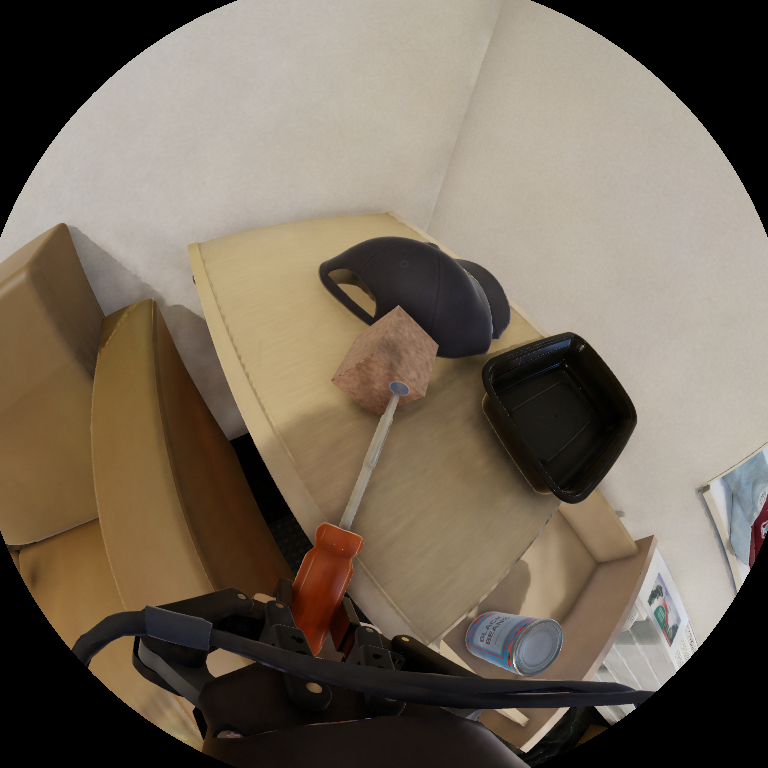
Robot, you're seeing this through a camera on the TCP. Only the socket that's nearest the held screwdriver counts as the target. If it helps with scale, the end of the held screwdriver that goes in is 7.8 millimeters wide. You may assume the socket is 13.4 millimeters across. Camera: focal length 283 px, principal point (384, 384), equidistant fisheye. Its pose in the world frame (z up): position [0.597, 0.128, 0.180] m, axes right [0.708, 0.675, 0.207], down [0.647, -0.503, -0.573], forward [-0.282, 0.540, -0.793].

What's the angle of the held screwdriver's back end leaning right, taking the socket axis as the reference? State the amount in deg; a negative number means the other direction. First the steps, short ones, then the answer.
Leading end at (397, 390)
50 mm back along its center line: (372, 456)
If it were straight, that would be at (374, 452)
The difference has a component of 0.8 px left
At about 1.63 px/mm, that's 0.8 / 1.63 = 0.5 mm
Its back end leans asin(0.5 / 50) = 1° that way, so its leading end points right
So: -1
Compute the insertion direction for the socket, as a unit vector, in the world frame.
[-0.43, 0.90, 0.00]
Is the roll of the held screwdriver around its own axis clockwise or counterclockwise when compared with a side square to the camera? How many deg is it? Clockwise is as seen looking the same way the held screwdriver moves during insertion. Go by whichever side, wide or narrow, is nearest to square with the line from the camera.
Hard to tell from this view: probably between 40° clockwise and 6° clockwise. I'd look again from closer, or from another side.
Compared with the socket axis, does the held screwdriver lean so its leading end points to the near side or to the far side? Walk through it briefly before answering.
If it were straight, the held screwdriver would be seen about 53° from end-on
It's seen about 62° from end-on
Its back end leans 62 - 53 = 9° to the far side, so its leading end points to the near side
So: Near side
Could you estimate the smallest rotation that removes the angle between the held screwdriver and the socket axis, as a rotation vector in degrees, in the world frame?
[-8, -4, 0]
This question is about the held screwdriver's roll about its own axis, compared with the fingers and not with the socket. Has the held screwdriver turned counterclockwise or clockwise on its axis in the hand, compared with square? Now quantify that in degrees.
Hard to tell from this view: somewhere between 21° clockwise and 14° counterclockwise. A closer look or another angle would help.
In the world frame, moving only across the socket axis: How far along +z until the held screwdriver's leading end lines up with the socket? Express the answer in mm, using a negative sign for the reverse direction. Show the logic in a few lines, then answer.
Move right ≈ 0.5 mm, along [0.90, 0.43, 0.04]
Move to the far side ≈ -1.7 mm, along [0.04, 0.02, -1.00]
z: 0.5 × 0.04 + -1.7 × -1.0 = 1.7 mm
So: +1.7
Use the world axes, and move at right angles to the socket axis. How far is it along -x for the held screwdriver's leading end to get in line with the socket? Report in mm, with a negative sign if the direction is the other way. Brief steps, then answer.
Move right ≈ 0.5 mm, along [0.90, 0.43, 0.04]
Move to the far side ≈ -1.7 mm, along [0.04, 0.02, -1.00]
x: 0.5 × 0.9 + -1.7 × 0.04 = 0.4 mm
So: -0.4
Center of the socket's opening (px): (399, 388)
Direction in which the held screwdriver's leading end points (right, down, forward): [0.34, -0.81, 0.48]
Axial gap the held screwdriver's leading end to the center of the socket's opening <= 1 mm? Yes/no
Yes
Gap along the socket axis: 0.7 mm
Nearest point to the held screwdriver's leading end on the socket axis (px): (399, 389)
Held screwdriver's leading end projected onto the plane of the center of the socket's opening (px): (398, 389)
